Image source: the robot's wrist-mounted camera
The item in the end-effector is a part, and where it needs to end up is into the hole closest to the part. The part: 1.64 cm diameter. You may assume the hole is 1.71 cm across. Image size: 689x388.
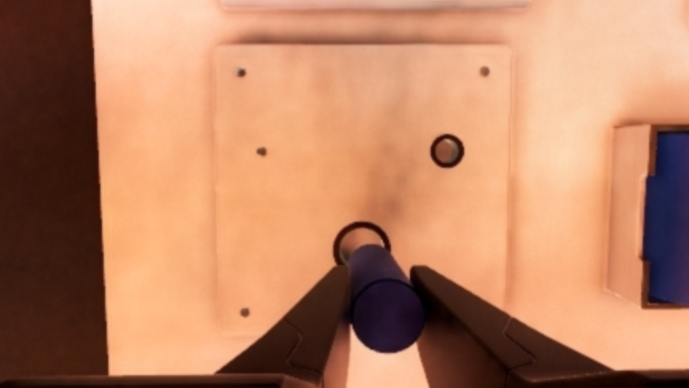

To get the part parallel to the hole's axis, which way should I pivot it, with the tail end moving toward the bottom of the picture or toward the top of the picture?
down
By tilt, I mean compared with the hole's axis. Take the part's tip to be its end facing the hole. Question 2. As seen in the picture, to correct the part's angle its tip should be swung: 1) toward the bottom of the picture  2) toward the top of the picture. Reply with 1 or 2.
2
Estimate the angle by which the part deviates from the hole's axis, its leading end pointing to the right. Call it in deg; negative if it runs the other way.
0
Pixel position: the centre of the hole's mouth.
[361, 250]
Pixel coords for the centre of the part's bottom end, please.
[371, 267]
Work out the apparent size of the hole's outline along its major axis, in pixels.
45 px
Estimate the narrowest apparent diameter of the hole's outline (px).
44 px
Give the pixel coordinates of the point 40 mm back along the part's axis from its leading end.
[384, 304]
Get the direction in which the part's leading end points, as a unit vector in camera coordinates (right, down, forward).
[-0.02, 0.00, 1.00]
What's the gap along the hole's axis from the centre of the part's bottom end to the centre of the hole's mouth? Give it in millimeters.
Unclear from nearly end-on: about 16 to 32 mm. A look from the side would settle it.
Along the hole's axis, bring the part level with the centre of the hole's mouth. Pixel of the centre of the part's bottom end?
[368, 254]
